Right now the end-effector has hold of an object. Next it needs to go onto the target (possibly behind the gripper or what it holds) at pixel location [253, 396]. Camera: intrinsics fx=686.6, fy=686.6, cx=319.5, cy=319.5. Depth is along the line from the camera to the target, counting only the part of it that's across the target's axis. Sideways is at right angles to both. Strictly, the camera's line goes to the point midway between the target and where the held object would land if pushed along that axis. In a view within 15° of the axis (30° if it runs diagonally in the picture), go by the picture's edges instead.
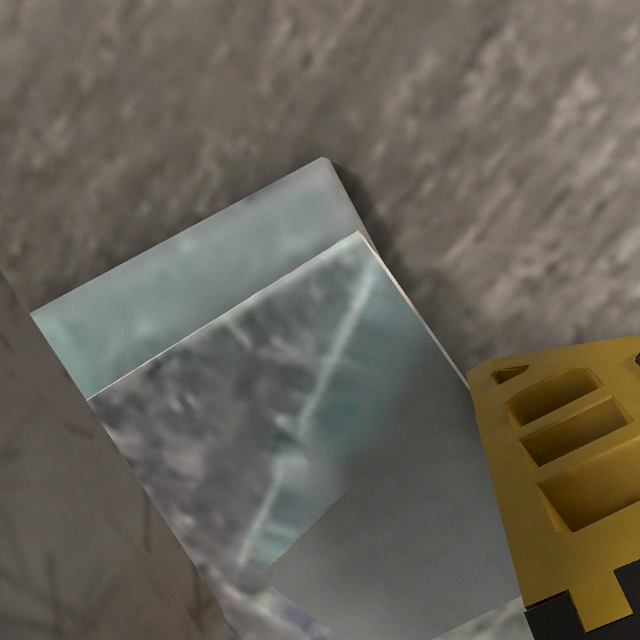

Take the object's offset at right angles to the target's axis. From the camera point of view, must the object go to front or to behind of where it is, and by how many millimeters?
To front, 6.6 mm

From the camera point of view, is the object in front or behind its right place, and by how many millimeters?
Behind, 6.6 mm

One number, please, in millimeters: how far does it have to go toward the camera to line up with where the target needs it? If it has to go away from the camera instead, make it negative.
+6.6 mm

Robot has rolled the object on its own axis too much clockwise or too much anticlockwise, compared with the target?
anticlockwise

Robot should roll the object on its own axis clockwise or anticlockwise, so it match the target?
clockwise

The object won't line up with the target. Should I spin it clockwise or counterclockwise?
Spin it 4° clockwise.

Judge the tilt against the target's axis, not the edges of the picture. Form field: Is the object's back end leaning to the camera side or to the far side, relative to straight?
The back end leans 8° to the far side.

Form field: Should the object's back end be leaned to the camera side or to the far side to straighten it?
The back end should be leaned 8° to the camera side.

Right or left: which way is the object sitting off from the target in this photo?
right

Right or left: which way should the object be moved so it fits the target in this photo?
left
